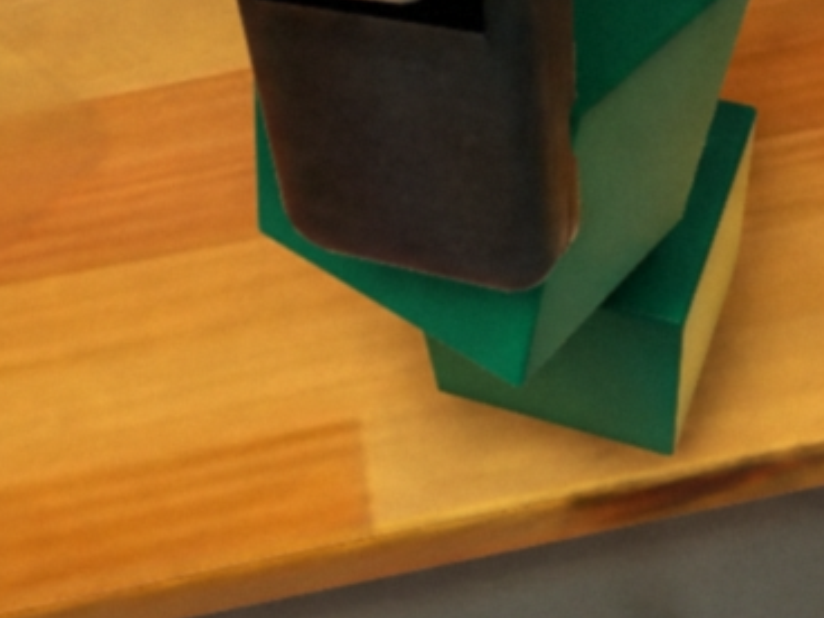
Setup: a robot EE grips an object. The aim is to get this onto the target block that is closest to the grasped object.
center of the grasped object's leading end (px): [477, 225]
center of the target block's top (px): [583, 176]
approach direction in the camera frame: [0.07, 0.51, 0.86]
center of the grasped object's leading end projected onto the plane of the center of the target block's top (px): [484, 271]
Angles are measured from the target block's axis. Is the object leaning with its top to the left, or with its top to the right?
Top to the right
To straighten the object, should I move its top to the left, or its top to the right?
Top to the left
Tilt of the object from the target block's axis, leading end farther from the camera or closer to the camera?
closer
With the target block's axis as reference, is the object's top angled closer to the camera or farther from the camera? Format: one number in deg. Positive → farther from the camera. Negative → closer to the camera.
10
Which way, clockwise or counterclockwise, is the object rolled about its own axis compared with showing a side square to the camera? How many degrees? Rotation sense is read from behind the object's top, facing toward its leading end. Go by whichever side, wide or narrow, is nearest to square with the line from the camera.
clockwise, 30°
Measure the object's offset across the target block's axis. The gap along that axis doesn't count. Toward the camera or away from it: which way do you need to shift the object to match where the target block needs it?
Away
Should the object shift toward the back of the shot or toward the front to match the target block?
Toward the back
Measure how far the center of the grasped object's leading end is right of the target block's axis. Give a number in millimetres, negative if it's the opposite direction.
-10.9
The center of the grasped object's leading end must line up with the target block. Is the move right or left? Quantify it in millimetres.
right, 10.9 mm
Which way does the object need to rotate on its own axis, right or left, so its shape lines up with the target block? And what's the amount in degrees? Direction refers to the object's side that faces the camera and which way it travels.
right, 15°
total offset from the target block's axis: 15.2 mm
